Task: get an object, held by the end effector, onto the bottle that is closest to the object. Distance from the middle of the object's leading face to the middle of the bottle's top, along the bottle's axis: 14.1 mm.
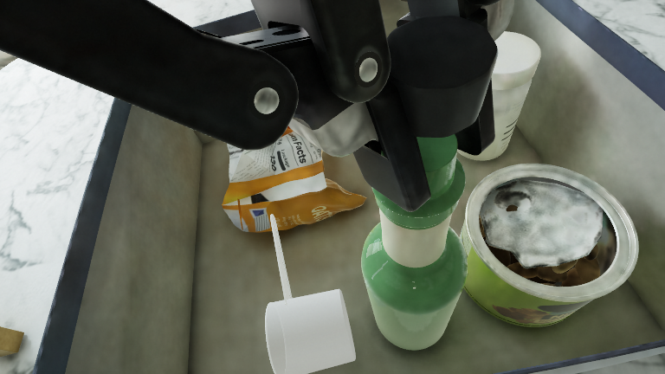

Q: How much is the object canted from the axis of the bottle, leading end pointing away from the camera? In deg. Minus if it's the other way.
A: 4
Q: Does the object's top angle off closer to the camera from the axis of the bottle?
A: yes
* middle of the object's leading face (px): (430, 101)
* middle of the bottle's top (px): (418, 142)
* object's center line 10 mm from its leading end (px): (434, 67)
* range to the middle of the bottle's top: 9.6 cm
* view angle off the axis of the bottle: 41°
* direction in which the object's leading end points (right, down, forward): [0.16, 0.50, 0.85]
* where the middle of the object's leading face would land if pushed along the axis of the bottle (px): (427, 141)
